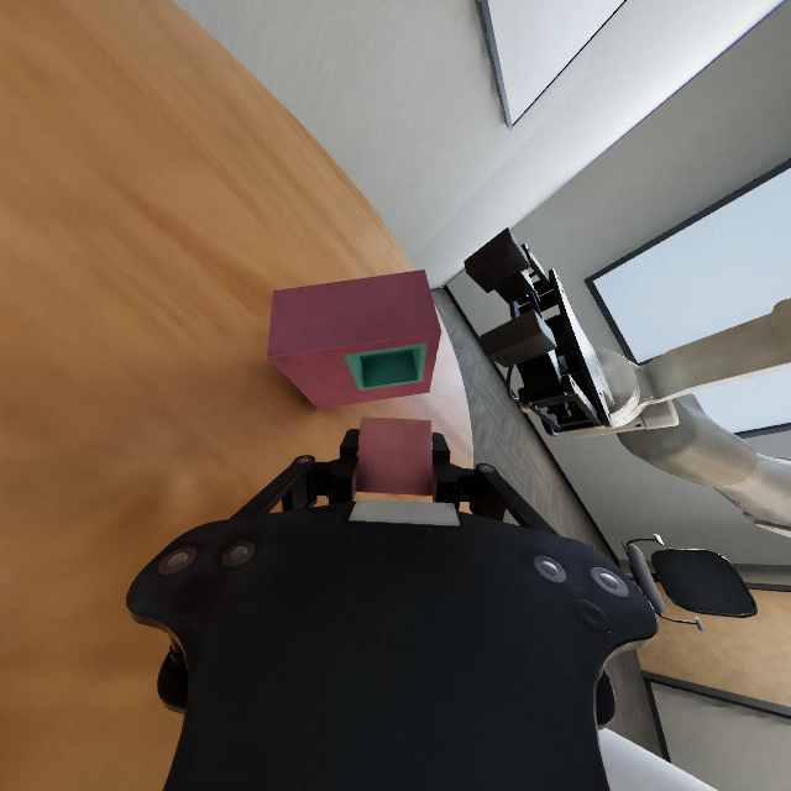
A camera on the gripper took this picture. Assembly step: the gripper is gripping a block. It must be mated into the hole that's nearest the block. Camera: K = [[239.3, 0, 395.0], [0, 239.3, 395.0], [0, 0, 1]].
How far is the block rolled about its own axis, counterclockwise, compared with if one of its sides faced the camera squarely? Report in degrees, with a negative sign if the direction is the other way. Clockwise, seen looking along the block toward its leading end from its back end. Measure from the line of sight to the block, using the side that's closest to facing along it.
-1
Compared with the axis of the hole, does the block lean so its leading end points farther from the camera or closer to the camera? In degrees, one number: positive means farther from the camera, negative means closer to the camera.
1
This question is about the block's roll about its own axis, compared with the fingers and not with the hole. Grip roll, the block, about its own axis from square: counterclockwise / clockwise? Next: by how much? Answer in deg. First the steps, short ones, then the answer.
Across its leading end, its midline runs from (364, 426) to (426, 429)
Square in the fingers, that would run from (364, 426) to (426, 429)
So it's rolled about 0°
Final answer: 0°
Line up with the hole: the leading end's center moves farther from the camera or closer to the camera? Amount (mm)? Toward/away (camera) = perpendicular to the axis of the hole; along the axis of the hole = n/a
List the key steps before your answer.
Leading end at (395, 428), hole at (388, 370)
Gap along the axis ≈ 30.8 mm
Pushed straight in, it lands at (387, 373)
Its miss has a component of 2.7 px farther from the camera
Scale that way ≈ 0.95 px/mm
Offset = 2.7 / 0.95 = 2.8 mm
Final answer: 2.8 mm closer
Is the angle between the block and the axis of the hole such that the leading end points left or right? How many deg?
10° right
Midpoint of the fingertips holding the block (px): (394, 451)
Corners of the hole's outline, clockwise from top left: (351, 357), (420, 347), (418, 379), (363, 387)
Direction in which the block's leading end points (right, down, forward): [0.04, -0.91, 0.42]
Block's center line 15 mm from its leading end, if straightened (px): (400, 459)
